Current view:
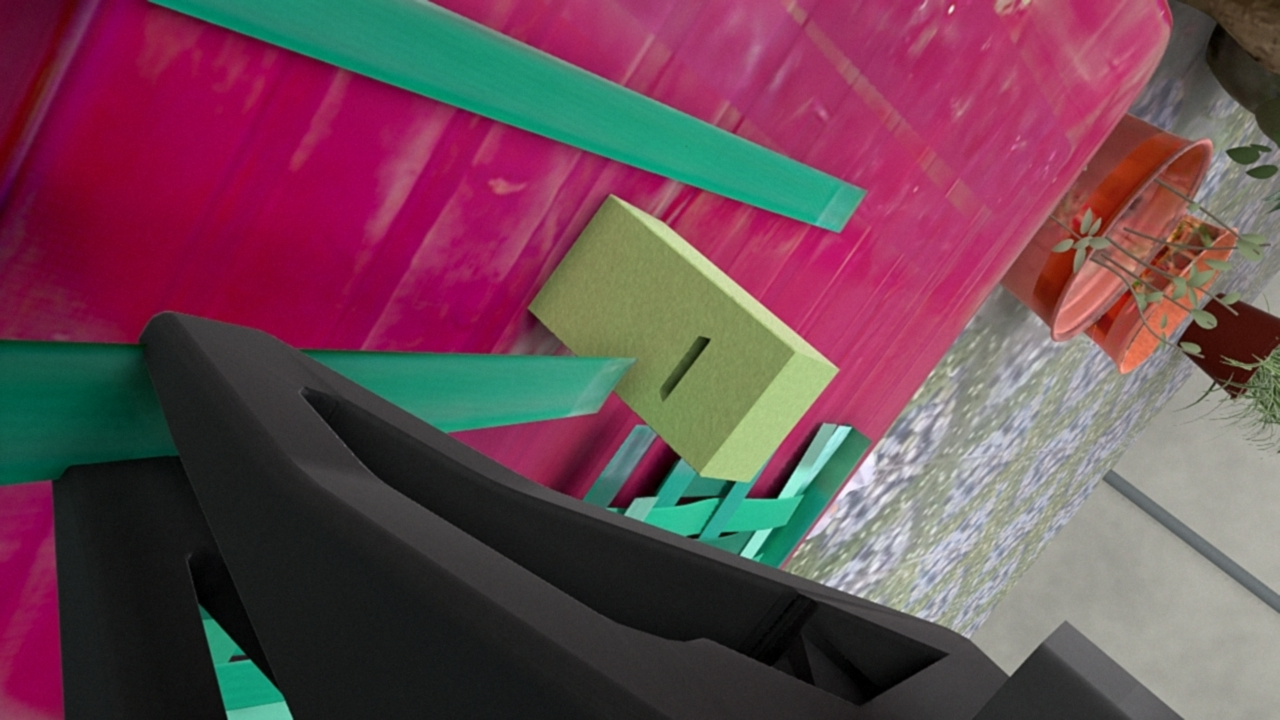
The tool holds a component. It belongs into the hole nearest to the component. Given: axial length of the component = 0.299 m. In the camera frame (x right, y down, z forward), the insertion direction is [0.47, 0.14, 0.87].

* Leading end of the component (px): (617, 384)
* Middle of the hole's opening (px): (682, 367)
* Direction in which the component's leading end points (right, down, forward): [0.28, 0.01, 0.96]
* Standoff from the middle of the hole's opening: 2.6 mm
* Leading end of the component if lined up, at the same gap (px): (677, 365)
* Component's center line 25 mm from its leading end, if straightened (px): (556, 369)
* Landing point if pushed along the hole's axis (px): (622, 386)
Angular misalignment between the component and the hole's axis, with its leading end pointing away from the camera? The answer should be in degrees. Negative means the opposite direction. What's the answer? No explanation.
14
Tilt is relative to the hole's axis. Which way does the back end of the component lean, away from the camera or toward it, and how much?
Toward the camera, 14 degrees.
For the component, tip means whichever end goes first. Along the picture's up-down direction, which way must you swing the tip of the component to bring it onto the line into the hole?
Downward
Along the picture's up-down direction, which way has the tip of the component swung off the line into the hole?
Upward
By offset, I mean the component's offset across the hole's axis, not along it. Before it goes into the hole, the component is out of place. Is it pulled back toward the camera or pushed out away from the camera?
Pushed out
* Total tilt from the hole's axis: 15 degrees
